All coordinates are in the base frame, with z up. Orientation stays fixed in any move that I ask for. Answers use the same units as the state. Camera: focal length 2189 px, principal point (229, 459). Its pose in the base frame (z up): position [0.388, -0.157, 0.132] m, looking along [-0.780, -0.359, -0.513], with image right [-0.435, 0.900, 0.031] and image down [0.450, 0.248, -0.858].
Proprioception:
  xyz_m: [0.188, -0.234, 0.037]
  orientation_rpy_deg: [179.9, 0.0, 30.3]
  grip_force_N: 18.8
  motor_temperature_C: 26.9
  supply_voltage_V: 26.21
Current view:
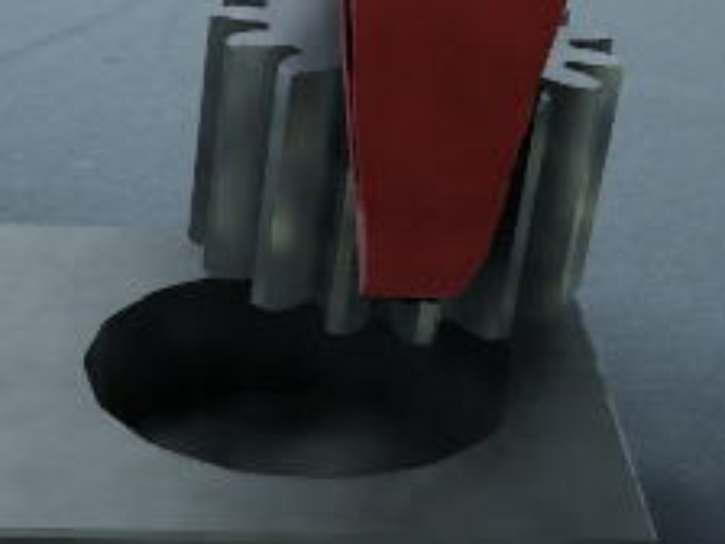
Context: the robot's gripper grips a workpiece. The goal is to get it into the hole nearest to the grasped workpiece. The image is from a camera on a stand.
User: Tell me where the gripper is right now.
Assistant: [0.188, -0.234, 0.037]

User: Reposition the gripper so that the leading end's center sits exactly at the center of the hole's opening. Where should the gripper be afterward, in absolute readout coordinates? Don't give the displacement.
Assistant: [0.205, -0.235, 0.032]
